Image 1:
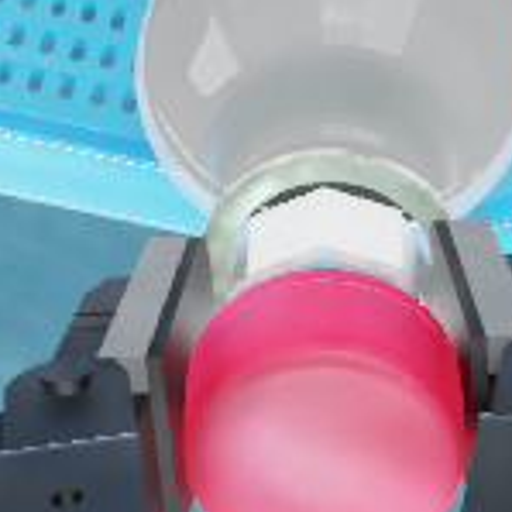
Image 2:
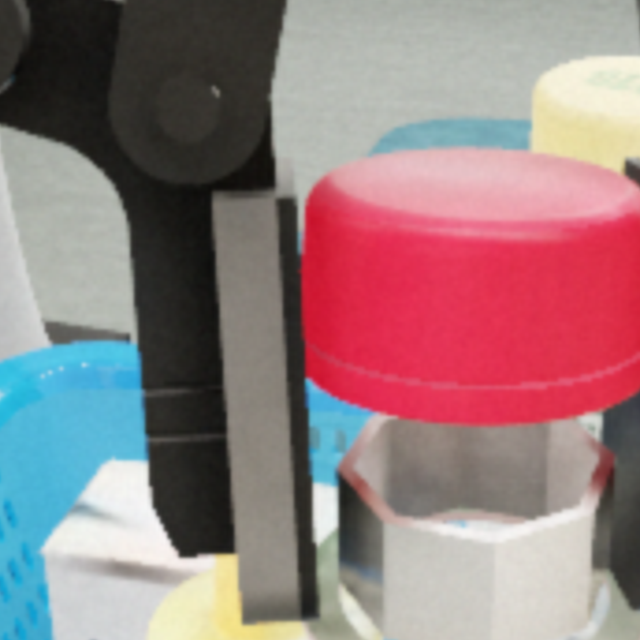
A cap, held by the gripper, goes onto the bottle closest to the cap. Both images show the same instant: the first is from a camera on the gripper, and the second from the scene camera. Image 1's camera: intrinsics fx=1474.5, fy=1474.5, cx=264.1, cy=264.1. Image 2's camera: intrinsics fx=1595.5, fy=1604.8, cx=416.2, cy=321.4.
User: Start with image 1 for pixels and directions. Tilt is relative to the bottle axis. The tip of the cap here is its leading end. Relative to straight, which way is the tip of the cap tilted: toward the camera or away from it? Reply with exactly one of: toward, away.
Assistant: away
